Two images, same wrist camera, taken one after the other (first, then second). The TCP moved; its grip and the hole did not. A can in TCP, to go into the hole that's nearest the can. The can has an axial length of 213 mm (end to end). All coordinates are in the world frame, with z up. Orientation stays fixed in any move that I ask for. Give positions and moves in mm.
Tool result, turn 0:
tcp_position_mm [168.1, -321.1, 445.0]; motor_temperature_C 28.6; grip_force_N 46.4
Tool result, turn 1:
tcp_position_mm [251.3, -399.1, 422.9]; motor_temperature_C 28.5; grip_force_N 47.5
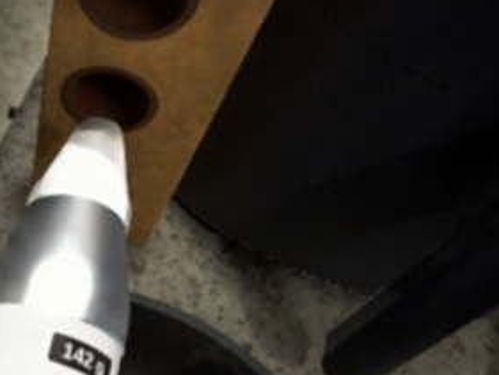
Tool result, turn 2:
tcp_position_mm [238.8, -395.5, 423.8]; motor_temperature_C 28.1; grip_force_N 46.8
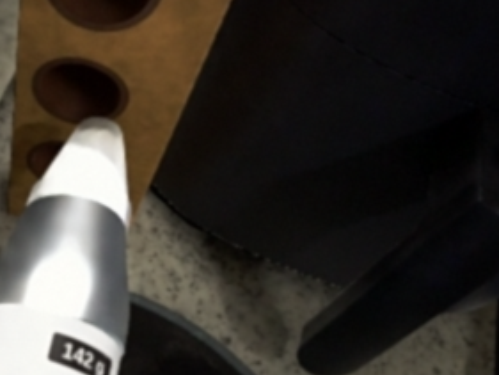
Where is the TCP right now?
[238.8, -395.5, 423.8]

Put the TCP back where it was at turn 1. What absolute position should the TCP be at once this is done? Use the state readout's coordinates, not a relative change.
[251.3, -399.1, 422.9]
